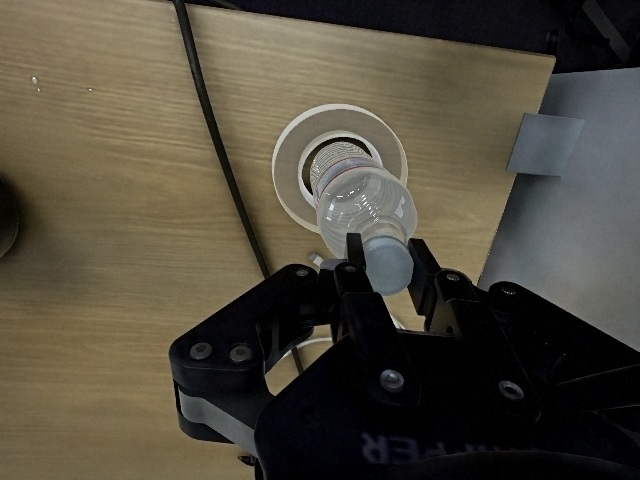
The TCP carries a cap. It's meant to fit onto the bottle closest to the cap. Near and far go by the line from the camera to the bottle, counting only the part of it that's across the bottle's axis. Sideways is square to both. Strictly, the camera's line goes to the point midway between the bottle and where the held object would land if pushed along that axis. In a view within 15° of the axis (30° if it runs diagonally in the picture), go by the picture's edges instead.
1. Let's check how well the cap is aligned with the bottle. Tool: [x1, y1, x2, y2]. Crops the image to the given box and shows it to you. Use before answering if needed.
[330, 220, 430, 320]
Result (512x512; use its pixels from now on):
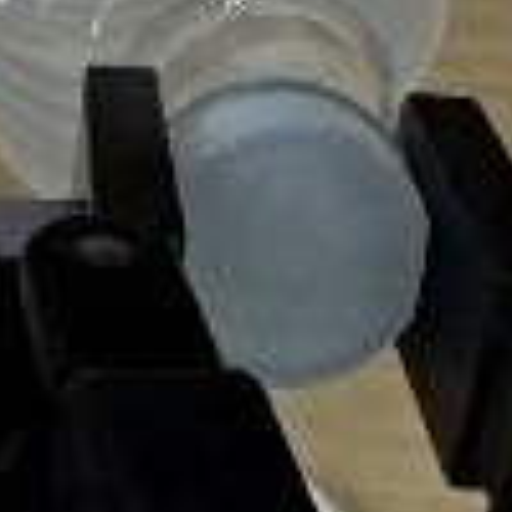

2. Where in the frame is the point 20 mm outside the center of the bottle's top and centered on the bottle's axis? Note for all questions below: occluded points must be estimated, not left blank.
(333, 253)

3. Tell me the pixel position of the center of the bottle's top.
(278, 157)

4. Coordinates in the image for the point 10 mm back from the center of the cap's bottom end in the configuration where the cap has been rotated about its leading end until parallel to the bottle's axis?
(292, 268)

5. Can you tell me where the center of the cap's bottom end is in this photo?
(267, 218)

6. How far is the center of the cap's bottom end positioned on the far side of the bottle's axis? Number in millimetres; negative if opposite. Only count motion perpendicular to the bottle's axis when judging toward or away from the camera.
2.4

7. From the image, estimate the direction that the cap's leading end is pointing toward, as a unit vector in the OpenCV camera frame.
[0.03, -0.26, 0.97]

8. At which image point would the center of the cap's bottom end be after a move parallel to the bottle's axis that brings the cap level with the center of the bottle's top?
(254, 193)

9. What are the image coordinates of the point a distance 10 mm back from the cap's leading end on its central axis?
(284, 253)

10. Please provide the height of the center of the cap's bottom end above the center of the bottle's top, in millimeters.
5.5 mm

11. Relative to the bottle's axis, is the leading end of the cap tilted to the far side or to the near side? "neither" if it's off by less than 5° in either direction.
far side

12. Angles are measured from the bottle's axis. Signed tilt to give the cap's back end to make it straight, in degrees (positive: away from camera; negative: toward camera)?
+10°

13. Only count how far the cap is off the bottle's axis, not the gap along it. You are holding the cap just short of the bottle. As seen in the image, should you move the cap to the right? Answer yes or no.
Yes

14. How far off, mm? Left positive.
3.9 mm

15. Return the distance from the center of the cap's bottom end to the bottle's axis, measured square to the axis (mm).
4.6 mm
